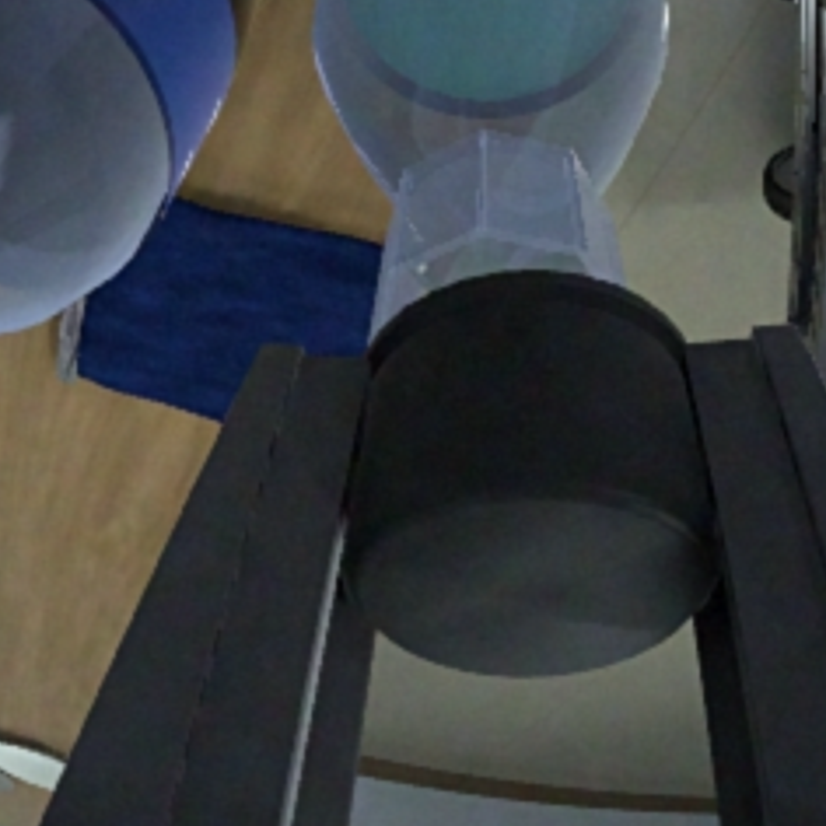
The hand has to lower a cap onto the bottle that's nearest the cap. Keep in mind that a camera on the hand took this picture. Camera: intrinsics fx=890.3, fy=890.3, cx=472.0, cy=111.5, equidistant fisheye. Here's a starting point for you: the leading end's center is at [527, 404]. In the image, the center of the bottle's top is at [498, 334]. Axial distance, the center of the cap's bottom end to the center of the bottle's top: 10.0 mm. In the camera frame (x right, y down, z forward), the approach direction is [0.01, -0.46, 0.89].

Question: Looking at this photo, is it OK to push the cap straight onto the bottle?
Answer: Not yet. Move the cap 3.0 mm left and 1.8 mm to the near side. Then slide it straight on.
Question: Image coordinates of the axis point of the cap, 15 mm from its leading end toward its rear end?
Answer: [530, 511]
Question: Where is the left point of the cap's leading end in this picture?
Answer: [357, 407]
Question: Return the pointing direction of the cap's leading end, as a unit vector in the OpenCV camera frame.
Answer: [0.02, -0.45, 0.89]
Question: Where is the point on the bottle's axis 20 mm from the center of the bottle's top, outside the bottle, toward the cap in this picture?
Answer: [501, 464]
